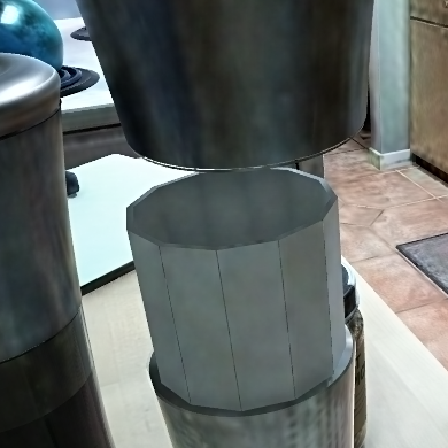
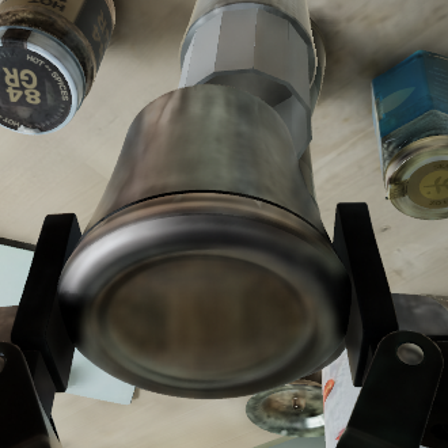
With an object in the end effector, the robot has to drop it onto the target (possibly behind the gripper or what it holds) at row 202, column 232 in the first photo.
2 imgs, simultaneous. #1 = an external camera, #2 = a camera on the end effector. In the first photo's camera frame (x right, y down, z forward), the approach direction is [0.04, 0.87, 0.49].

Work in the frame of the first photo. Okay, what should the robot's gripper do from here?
Tilt the object's back end 4° away from the viewer, pivoting on its leading end. Move the object 5.4 mm to the left and 7.2 mm toward the viewer. Then push it straight on.
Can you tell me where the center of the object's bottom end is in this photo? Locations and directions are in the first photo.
(248, 122)
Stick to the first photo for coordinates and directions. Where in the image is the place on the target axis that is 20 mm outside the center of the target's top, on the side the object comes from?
(218, 105)
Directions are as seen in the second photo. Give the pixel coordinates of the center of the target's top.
(241, 129)
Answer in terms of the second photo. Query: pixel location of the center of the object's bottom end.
(208, 155)
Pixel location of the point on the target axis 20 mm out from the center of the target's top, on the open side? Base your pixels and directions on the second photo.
(238, 172)
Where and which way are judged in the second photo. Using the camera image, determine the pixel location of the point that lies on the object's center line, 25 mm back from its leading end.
(207, 214)
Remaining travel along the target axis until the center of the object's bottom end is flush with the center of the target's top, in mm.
14.1 mm
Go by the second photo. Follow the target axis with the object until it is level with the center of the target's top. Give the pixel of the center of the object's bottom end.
(212, 126)
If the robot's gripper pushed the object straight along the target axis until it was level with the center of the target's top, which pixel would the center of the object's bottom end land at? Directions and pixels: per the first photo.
(256, 186)
